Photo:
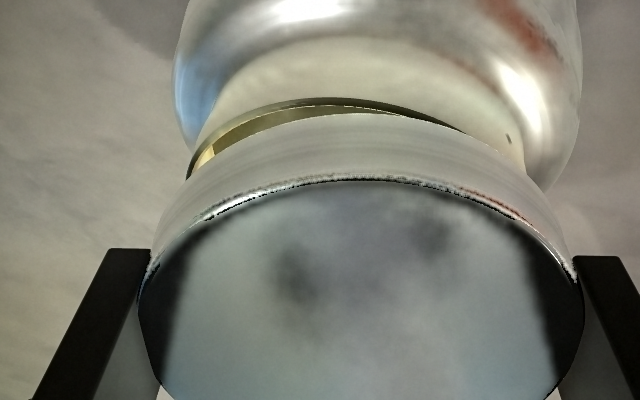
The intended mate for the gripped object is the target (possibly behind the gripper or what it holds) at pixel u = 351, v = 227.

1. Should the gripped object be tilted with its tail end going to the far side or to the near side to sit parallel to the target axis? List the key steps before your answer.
If it were straight, the gripped object would be seen about 59° from end-on
It's seen about 46° from end-on
Its tail end leans 59 - 46 = 13° to the near side, so its leading end points to the far side
So: Far side
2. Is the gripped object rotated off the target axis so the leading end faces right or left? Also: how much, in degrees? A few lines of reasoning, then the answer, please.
Leading end at [355, 284]
10 mm back along its center line: [356, 334]
If it were straight, that would be at [347, 341]
The difference has a component of 8.2 px right
At about 6.8 px/mm, that's 8.2 / 6.8 = 1.2 mm
Its tail end leans asin(1.2 / 10) = 7° that way, so its leading end points left
So: Left, 7°
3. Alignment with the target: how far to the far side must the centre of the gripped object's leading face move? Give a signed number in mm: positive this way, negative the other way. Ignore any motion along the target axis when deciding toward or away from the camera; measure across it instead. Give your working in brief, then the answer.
Leading end at [355, 284], target at [351, 227]
Gap along the axis ≈ 12.7 mm
Pushed straight on, it lands at [365, 220]
Its miss has a component of 9.1 px to the near side
Scale that way ≈ 3.46 px/mm
Offset = 9.1 / 3.46 = 2.6 mm
So: 2.6
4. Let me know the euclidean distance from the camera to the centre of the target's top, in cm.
11.6 cm
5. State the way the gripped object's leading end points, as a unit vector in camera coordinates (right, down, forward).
[0.02, -0.63, 0.78]
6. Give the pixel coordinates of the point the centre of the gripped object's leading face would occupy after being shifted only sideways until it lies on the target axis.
[340, 290]
